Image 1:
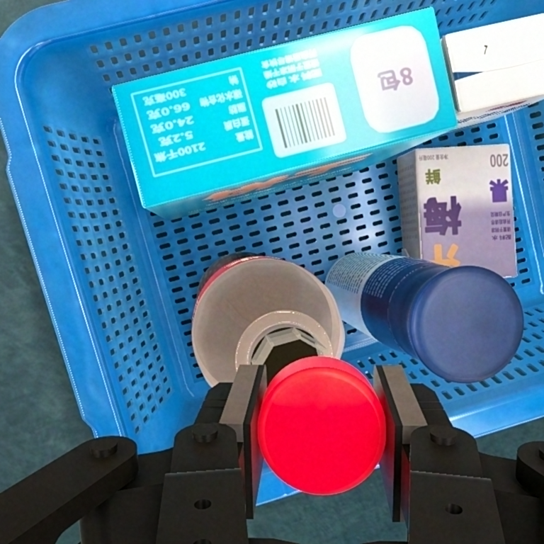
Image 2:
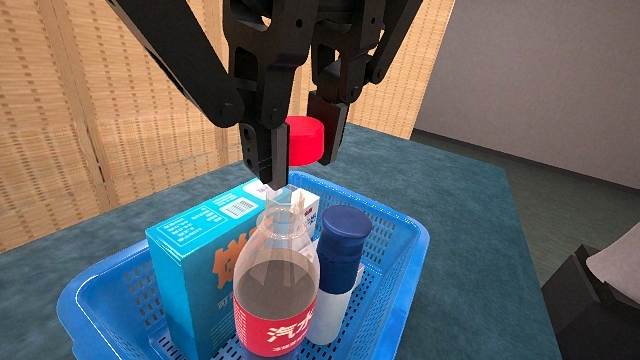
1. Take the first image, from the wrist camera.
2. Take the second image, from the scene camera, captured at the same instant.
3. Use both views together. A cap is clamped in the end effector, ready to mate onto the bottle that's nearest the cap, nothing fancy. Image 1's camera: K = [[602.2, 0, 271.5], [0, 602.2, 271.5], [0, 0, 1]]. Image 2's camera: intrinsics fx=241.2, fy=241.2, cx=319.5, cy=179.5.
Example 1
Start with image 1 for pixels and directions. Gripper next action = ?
Tilt the cap's back end 9° right, pivoting on its leading end. Move the cap 2.0 mm left and 3.6 mm up in the image. Then push it straight on.
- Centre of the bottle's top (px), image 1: (295, 374)
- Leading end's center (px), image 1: (319, 412)
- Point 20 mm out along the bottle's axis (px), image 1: (306, 391)
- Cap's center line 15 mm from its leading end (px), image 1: (321, 431)
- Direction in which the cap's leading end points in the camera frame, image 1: [0.04, -0.04, 1.00]
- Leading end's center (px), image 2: (296, 153)
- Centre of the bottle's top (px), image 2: (285, 193)
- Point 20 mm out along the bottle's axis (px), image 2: (288, 163)
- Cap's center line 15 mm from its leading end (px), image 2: (295, 127)
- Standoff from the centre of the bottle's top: 27.2 mm
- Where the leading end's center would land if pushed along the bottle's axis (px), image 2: (291, 195)
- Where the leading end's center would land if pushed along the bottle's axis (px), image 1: (301, 385)
